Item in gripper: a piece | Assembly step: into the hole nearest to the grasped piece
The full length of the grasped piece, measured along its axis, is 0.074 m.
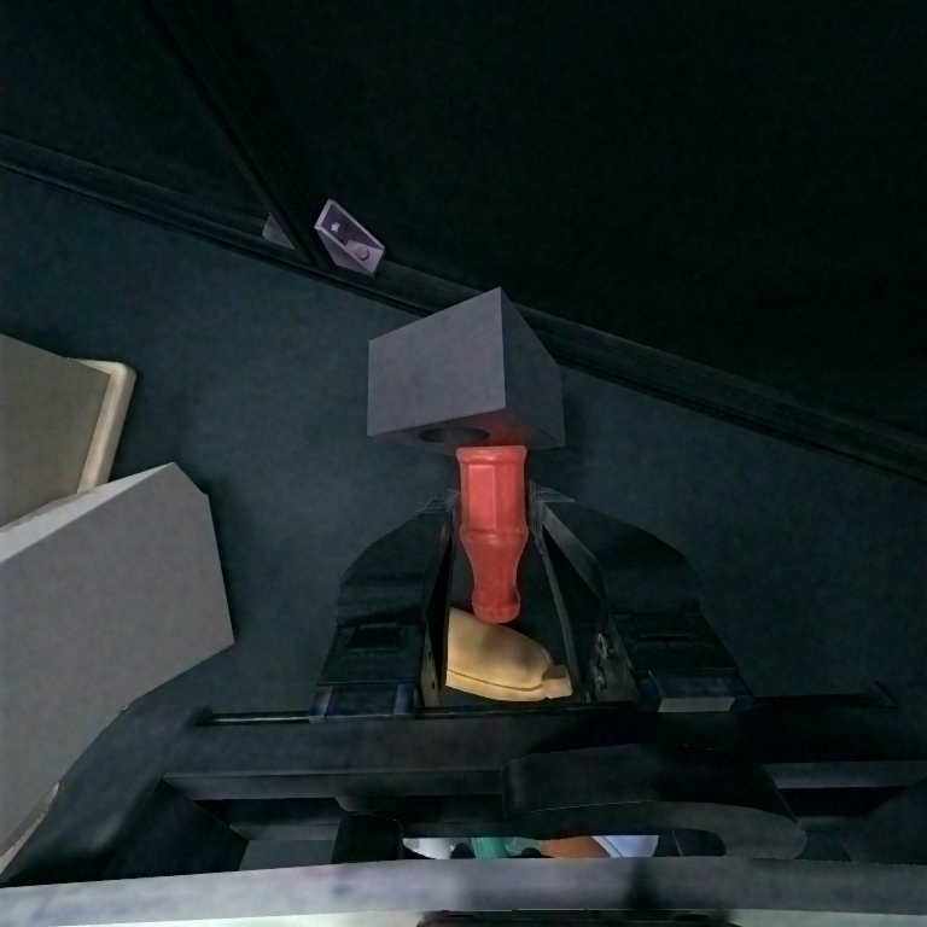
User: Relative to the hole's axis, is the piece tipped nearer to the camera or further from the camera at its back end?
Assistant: Further
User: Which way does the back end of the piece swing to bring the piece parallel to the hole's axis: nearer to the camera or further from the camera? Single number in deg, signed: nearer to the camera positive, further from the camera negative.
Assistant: 12
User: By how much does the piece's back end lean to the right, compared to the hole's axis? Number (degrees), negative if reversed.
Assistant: 1
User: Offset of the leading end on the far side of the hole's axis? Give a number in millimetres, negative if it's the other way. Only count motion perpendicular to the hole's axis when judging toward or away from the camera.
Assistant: -0.4
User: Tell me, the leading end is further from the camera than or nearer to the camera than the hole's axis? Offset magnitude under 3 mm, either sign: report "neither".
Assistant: neither
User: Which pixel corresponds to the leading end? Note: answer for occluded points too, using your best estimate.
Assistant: (491, 446)
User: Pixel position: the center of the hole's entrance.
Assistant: (453, 436)
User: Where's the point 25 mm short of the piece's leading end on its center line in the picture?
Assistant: (493, 503)
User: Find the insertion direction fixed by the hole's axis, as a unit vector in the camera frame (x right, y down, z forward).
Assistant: [-0.02, -0.99, 0.15]
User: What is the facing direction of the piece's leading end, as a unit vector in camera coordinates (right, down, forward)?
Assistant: [-0.04, -1.00, -0.05]
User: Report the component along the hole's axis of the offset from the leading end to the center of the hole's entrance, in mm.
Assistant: 5.1 mm
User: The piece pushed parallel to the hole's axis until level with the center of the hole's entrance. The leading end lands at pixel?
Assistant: (490, 434)
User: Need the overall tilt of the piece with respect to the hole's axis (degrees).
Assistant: 12 deg
